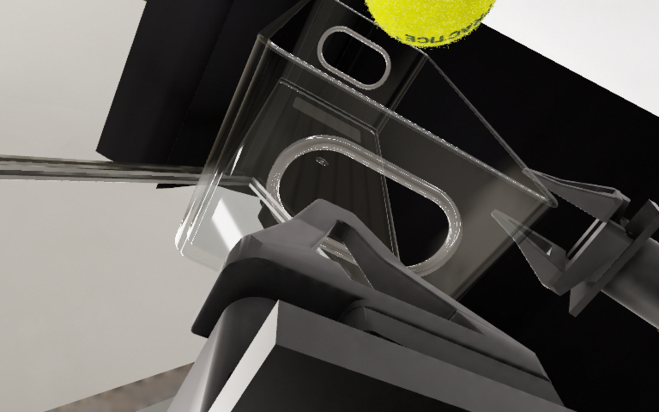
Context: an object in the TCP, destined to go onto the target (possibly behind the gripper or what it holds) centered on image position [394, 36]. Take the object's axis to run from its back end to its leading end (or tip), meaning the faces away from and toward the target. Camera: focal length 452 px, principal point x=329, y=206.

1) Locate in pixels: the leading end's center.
x=387, y=49
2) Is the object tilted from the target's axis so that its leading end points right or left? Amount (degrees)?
0.4° right
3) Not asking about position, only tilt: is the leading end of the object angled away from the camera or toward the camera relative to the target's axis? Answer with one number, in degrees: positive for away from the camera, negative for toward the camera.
-3.1
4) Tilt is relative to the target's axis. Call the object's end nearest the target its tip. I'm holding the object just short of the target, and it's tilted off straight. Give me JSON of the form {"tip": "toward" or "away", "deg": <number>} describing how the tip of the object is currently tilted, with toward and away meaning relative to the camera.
{"tip": "toward", "deg": 3.1}
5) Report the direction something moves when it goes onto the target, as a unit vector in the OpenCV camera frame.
[0.48, -0.79, -0.38]
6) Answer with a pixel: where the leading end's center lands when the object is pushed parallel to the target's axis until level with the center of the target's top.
x=394, y=36
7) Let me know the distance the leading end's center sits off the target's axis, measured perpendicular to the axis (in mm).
0.2
